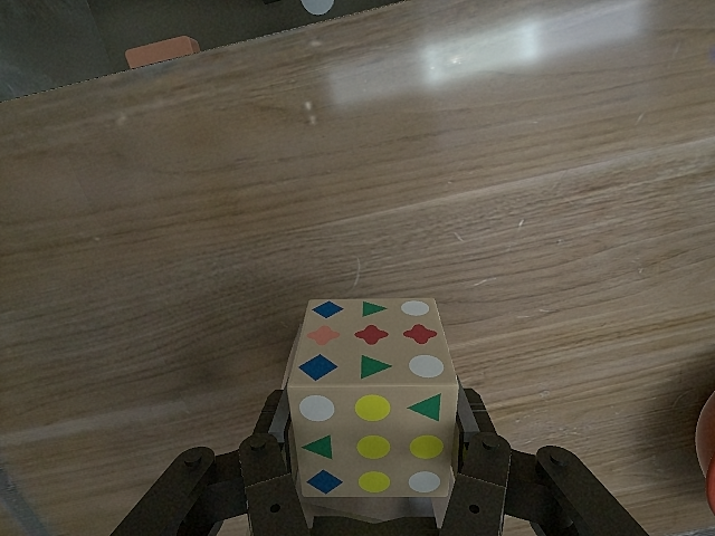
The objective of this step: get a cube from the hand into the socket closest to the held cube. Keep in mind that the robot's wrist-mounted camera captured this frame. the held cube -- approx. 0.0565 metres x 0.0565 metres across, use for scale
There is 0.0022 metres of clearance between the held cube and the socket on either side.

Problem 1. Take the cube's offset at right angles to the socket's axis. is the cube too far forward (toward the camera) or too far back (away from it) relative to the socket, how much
too far forward, 4 mm
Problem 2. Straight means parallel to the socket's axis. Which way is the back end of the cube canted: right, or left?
It's canted left.
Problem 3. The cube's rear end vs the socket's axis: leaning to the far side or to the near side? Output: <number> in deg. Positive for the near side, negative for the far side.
+13
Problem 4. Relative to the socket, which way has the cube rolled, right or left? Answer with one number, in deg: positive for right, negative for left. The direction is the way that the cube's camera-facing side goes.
-2
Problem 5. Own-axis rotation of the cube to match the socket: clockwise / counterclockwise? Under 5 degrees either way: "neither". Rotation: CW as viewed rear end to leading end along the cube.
neither
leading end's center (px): [373, 438]
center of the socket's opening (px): [364, 456]
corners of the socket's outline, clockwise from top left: [308, 397], [415, 425], [438, 532], [293, 500]
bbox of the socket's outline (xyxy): [293, 397, 438, 532]
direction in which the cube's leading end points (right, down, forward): [0.03, 0.90, 0.44]
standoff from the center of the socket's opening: 15 mm
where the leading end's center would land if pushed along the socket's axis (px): [363, 462]
